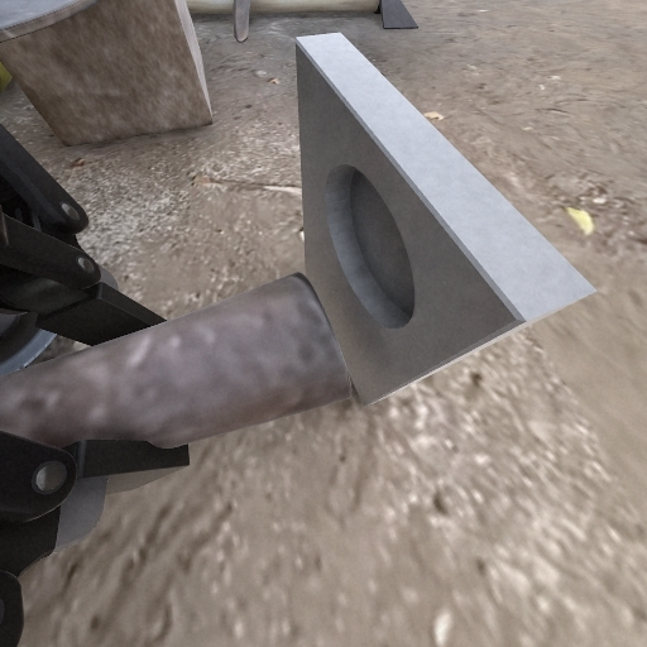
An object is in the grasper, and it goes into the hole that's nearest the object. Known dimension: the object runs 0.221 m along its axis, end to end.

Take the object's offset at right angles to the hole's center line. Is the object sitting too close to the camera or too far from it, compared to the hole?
Too far

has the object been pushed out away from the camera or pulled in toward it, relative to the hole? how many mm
pushed out away from the camera, 24.0 mm

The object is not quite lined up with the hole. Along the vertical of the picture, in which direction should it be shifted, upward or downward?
Upward

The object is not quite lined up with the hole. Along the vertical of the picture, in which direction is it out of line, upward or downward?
Downward
